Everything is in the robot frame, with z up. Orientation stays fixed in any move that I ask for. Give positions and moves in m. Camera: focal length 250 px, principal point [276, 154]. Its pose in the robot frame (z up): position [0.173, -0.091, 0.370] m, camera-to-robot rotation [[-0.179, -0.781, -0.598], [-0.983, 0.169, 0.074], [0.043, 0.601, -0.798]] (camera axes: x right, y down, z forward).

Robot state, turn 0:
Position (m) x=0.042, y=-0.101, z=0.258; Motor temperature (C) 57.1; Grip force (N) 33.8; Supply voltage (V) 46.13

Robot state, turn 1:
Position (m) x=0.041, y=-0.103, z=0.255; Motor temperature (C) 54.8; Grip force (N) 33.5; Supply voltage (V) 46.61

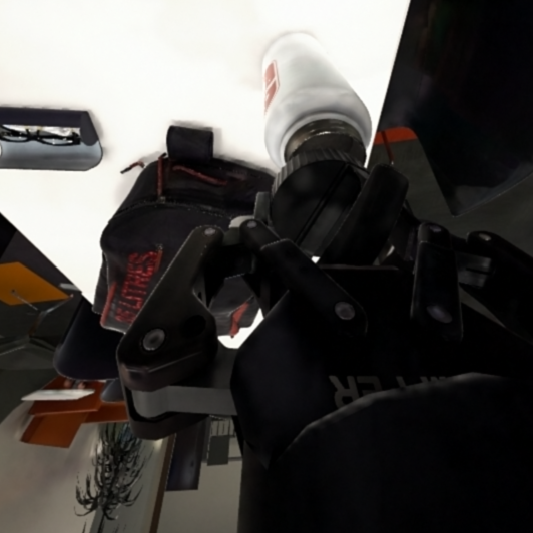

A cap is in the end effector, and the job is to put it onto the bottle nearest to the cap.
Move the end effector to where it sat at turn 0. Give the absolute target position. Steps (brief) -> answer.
Now at x=0.041, y=-0.103, z=0.255
Move by x=0.001, y=0.002, z=0.003
x: 0.041 + 0.001 = 0.042
y: -0.103 + 0.002 = -0.101
z: 0.255 + 0.003 = 0.258
So: x=0.042, y=-0.101, z=0.258
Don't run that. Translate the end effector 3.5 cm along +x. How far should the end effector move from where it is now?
x=0.035, y=0.000, z=0.000
